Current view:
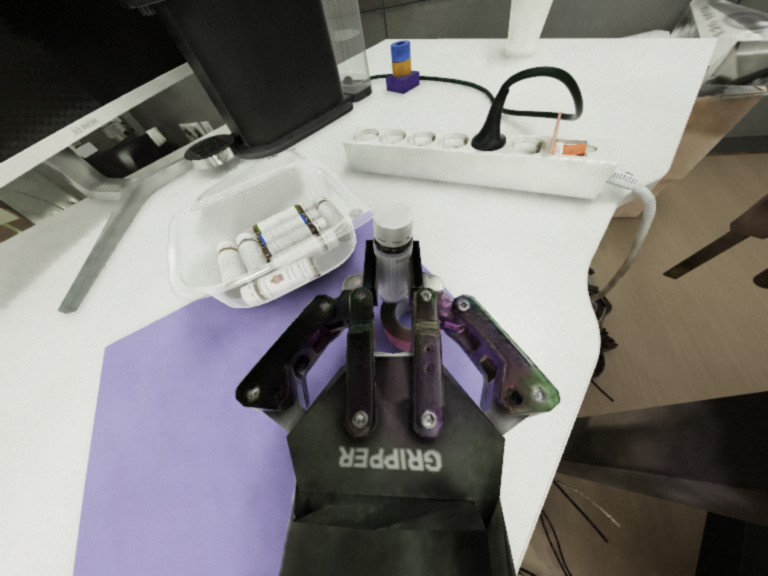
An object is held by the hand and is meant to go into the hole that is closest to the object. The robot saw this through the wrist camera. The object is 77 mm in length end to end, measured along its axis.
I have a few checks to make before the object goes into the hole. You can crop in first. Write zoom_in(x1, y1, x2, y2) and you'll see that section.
zoom_in(310, 190, 480, 360)
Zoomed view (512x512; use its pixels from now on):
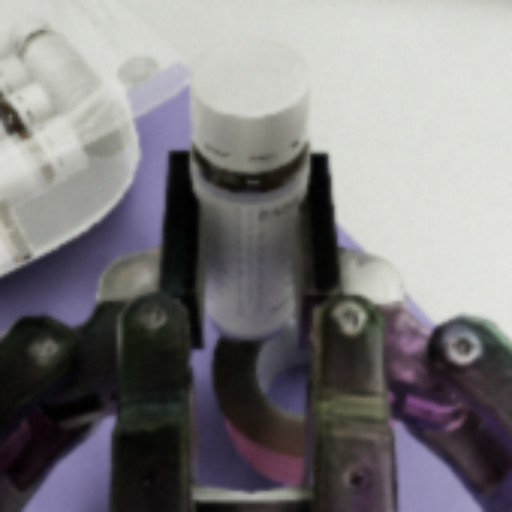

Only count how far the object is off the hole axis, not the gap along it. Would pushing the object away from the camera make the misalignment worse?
Yes

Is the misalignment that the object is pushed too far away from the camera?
Yes

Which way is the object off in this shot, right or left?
It's off to the left.

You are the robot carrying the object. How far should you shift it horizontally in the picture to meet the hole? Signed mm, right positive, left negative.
+12.5 mm

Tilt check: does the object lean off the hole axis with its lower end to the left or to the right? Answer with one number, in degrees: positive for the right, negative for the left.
-6
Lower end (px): [249, 308]
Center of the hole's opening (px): [306, 365]
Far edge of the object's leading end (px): [244, 272]
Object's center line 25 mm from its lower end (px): [249, 252]
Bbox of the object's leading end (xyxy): [205, 272, 293, 347]
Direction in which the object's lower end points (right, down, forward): [0.03, 0.54, 0.84]
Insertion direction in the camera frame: [0.14, 0.54, 0.83]
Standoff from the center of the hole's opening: 0.0135 m
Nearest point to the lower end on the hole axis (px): [303, 341]
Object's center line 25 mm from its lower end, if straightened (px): [237, 252]
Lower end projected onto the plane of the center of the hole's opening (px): [254, 334]
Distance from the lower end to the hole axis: 0.0175 m
